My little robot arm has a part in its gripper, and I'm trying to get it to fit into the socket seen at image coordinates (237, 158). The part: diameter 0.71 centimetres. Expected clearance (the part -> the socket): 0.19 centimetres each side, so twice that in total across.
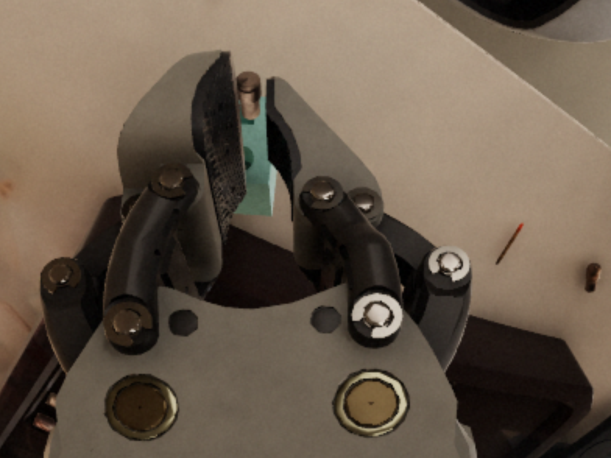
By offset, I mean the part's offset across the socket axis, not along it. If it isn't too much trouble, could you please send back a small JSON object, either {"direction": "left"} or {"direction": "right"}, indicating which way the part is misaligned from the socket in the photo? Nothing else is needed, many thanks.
{"direction": "right"}

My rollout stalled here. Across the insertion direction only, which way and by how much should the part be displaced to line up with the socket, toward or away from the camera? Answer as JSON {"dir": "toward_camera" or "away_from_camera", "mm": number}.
{"dir": "toward_camera", "mm": 1.9}

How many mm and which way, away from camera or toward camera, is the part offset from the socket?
1.9 mm away from the camera.

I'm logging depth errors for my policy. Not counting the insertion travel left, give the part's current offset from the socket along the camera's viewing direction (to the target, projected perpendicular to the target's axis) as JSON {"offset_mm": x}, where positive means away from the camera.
{"offset_mm": 1.9}
